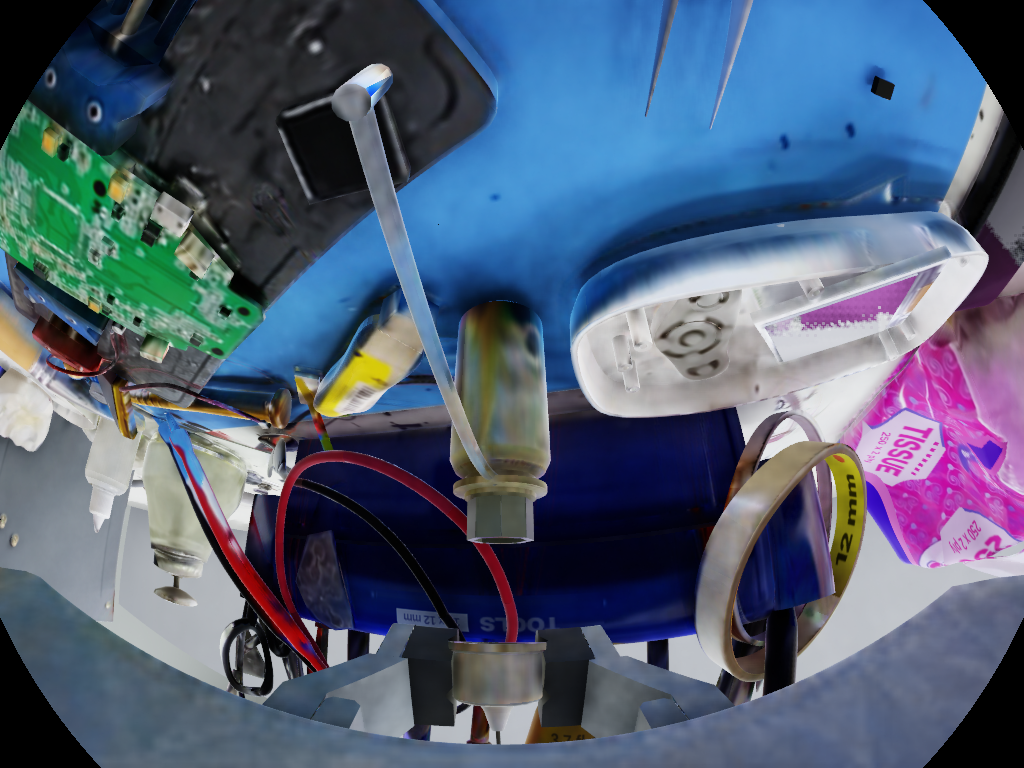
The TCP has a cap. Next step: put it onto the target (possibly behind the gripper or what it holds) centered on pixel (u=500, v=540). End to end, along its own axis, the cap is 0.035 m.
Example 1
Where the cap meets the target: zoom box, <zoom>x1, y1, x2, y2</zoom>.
<zoom>360, 418, 710, 768</zoom>
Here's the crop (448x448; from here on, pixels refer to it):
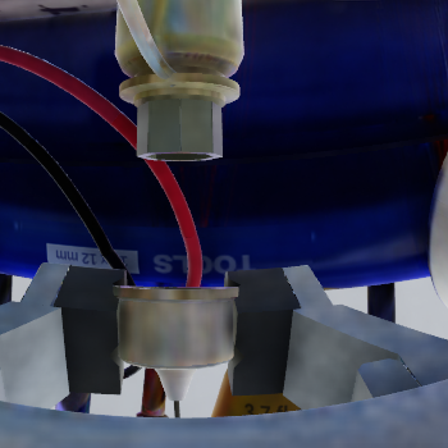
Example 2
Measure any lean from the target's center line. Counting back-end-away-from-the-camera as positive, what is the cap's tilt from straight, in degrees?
-7 degrees
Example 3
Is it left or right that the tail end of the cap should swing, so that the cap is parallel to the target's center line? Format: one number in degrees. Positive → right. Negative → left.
1
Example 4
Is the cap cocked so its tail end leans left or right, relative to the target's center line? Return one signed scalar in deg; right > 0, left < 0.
-1
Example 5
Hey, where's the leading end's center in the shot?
[175, 288]
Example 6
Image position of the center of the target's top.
[179, 157]
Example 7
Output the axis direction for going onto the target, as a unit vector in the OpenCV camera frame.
[-0.01, -0.87, 0.49]
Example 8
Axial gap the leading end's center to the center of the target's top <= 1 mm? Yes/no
No
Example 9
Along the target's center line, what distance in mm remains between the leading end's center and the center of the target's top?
21.9 mm
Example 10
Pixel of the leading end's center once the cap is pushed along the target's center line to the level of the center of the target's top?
[175, 158]
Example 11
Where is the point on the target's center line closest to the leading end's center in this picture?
[180, 289]
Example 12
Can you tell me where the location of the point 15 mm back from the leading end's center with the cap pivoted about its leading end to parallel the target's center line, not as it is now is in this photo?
[177, 372]
